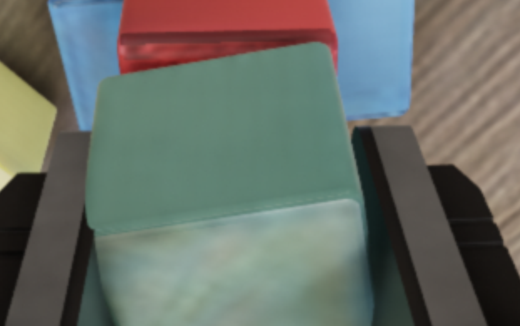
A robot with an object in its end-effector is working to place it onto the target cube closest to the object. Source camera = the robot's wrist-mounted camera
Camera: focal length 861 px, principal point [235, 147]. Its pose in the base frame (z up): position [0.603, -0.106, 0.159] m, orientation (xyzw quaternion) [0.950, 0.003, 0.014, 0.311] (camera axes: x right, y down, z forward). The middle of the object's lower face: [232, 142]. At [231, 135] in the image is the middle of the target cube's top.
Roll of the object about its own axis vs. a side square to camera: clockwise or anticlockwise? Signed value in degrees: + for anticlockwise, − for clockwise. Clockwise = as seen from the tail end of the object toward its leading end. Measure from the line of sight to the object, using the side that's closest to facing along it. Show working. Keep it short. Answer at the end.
Across its leading end, its midline runs from [124, 159] to [342, 124]
Square to the camera, that would run from [121, 146] to [342, 137]
So it's rolled about 9° anticlockwise
Final answer: 9
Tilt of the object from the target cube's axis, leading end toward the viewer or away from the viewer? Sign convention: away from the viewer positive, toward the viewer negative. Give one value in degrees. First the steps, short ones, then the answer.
If it were straight, the object would be seen about 36° from end-on
It's seen about 40° from end-on
Its tail end leans 40 - 36 = 4° away from the viewer, so its leading end points toward the viewer
Final answer: -4
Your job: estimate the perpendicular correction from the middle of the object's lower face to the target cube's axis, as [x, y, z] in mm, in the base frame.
[-0.1, 0.3, 0.0]
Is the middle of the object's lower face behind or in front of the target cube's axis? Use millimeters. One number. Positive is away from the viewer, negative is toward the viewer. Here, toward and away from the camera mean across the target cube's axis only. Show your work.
Leading end at [232, 142], target cube at [231, 135]
Gap along the axis ≈ 1.3 mm
Pushed straight on, it lands at [232, 136]
Its miss has a component of 1.6 px away from the viewer
Scale that way ≈ 5.84 px/mm
Offset = 1.6 / 5.84 = 0.3 mm
Final answer: 0.3
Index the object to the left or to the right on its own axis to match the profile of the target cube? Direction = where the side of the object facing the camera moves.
right
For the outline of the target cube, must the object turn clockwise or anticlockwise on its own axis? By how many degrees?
clockwise, 10°
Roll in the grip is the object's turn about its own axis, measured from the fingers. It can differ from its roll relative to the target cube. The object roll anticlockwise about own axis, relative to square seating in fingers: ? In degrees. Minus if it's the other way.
10
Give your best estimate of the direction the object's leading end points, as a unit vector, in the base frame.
[-0.01, 0.06, -1.00]
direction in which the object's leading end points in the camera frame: [-0.03, -0.64, 0.77]
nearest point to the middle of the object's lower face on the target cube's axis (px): [231, 140]
